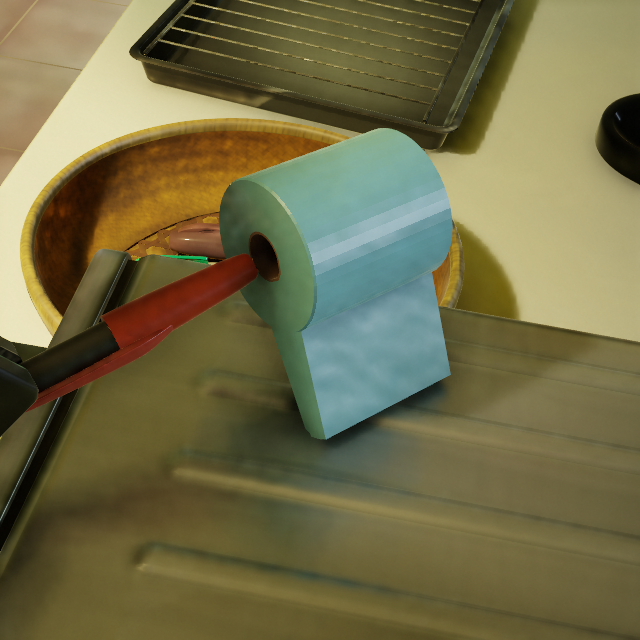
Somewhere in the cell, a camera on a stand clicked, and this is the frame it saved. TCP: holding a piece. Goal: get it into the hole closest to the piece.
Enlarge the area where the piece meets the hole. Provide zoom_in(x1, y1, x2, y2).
zoom_in(100, 190, 310, 400)
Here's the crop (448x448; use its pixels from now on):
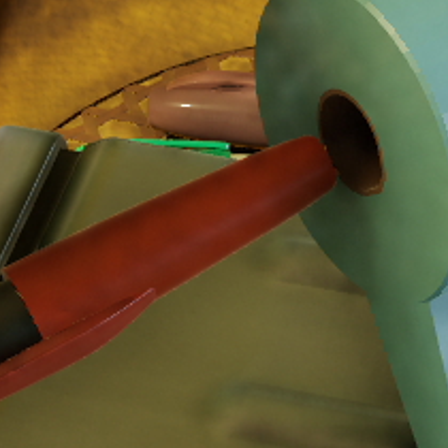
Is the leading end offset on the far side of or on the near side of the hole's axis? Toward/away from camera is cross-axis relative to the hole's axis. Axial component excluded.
Far side
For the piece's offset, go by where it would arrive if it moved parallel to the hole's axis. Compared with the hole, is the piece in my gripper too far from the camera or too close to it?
It's too far from the camera.
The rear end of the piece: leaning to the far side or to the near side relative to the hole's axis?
Far side
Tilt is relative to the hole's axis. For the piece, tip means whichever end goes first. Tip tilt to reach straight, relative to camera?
14.9° away from the camera.
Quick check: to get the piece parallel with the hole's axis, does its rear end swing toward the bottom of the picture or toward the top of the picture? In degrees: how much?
5.1° up
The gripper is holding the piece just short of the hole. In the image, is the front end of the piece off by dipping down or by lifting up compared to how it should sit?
up
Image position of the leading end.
[323, 159]
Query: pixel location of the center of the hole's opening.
[350, 144]
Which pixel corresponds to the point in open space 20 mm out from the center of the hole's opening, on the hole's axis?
[198, 206]
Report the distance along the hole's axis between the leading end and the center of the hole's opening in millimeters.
2 mm
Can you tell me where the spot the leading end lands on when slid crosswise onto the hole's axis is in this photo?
[333, 151]
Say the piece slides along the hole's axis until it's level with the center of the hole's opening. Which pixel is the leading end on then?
[340, 152]
